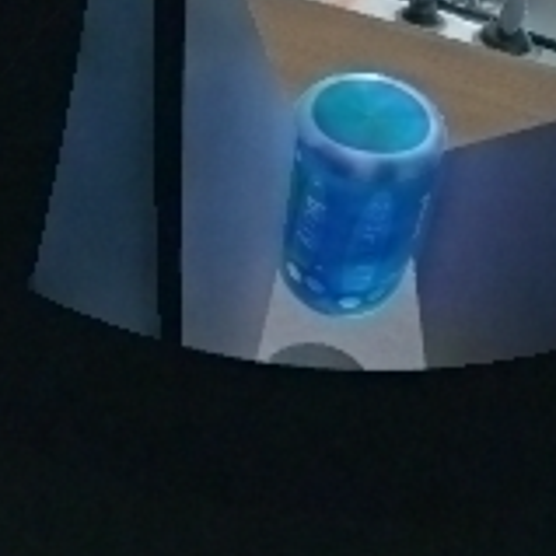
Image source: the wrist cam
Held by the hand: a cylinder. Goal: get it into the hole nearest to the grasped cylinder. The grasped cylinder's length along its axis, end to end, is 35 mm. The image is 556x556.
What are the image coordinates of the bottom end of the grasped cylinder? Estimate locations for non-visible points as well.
(339, 270)
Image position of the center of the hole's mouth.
(314, 388)
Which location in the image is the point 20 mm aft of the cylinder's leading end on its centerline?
(357, 190)
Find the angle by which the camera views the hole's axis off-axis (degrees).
35.6°
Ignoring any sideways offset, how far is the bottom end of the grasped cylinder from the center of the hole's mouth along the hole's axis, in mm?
34.4 mm
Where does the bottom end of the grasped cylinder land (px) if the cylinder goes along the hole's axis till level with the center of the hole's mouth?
(315, 387)
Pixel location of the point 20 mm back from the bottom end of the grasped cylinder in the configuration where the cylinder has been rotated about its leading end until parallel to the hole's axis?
(357, 179)
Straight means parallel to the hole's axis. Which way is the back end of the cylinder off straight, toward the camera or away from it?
Toward the camera, by 6.6°.
